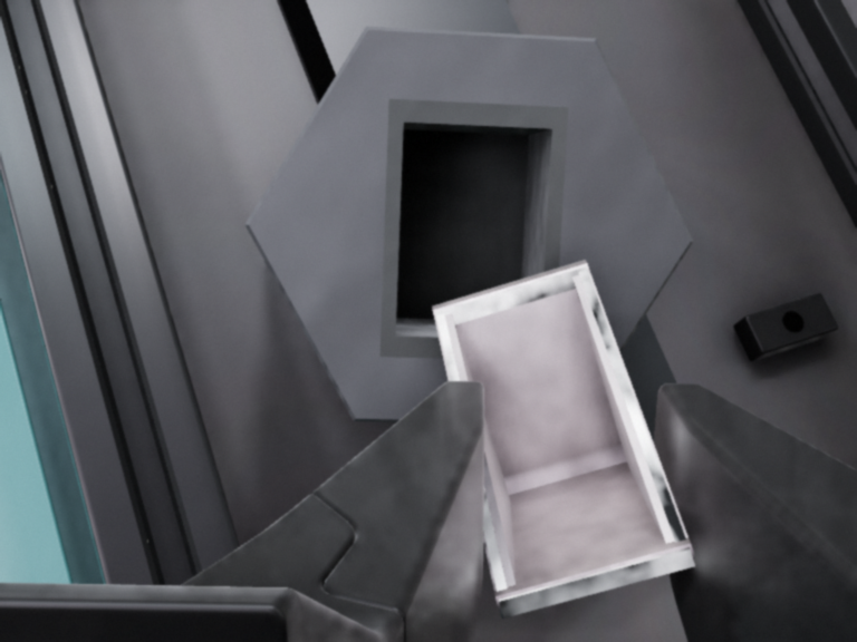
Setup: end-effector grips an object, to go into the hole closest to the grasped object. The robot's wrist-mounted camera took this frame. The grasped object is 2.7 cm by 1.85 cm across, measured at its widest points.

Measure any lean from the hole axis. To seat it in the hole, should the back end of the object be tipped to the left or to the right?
right
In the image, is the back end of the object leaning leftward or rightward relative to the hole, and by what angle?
Leftward, 7.3°
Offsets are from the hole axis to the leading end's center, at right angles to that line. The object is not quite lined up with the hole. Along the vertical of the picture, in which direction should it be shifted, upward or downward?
Upward
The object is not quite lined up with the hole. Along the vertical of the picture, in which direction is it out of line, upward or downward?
Downward
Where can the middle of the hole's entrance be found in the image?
(473, 233)
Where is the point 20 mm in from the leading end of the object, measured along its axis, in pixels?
(551, 431)
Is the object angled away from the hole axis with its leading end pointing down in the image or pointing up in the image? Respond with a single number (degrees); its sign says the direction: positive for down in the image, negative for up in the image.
-0.3
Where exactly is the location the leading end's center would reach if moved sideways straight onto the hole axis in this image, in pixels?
(488, 240)
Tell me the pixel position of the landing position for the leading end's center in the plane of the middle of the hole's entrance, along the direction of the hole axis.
(520, 366)
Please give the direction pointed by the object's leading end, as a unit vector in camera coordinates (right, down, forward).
[0.06, -0.14, 0.99]
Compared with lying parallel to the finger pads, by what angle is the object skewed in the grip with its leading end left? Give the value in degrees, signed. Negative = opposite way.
-0.5
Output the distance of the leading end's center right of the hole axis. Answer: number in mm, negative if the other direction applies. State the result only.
6
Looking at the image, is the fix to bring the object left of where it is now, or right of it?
The fix is to bring it left.
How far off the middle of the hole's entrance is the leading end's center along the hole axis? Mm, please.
Unclear when looking along the axis: probably 13 to 27 mm. A side view would help.
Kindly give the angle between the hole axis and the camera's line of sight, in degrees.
7.1
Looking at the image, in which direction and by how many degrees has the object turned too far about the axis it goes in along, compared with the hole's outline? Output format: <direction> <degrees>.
counterclockwise 19.8
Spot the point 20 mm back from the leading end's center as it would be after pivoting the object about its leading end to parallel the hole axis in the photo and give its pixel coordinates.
(576, 430)
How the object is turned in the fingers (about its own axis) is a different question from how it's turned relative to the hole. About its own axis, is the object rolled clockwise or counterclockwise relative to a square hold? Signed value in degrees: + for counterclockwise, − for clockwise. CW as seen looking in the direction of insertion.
17.4
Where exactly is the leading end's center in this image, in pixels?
(541, 390)
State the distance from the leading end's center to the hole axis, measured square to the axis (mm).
19
